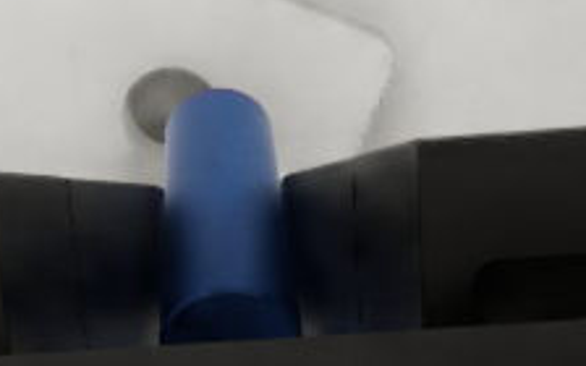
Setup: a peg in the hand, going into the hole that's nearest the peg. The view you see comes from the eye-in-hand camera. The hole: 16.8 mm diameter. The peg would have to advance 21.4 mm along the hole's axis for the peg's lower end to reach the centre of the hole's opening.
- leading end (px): (219, 134)
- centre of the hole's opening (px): (171, 116)
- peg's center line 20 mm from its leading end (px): (220, 204)
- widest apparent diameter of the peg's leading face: 107 px
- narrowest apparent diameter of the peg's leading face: 94 px
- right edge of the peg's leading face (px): (272, 134)
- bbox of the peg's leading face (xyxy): [165, 86, 272, 179]
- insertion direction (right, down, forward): [0.05, -0.24, 0.97]
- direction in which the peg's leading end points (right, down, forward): [0.02, -0.48, 0.88]
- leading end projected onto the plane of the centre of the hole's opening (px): (220, 105)
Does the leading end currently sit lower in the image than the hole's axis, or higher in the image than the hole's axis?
higher
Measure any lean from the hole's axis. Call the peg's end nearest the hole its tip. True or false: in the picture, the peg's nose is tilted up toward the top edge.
True
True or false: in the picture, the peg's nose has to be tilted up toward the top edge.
False
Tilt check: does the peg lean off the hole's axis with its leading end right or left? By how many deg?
2° left
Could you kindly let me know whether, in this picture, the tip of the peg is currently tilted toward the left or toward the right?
The tip is tilted toward the left.
